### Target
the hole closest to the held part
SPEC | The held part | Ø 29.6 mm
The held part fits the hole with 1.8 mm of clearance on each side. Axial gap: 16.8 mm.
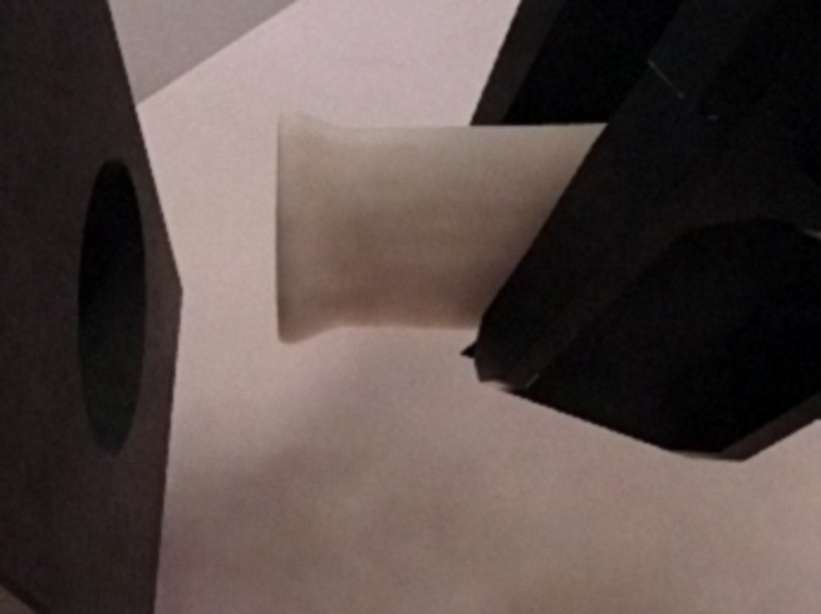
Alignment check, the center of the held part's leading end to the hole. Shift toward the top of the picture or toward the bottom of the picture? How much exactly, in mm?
down, 9.4 mm

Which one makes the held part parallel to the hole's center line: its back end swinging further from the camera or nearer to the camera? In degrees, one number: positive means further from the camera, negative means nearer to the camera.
-1.0

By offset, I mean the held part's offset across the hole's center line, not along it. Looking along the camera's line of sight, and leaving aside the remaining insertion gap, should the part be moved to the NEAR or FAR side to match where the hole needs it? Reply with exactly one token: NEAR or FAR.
NEAR

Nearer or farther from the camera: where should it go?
nearer
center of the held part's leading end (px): (279, 227)
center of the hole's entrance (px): (117, 304)
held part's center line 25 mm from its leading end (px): (494, 228)
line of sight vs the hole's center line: 77.1 degrees
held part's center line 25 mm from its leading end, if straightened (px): (495, 225)
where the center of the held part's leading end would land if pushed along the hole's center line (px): (148, 227)
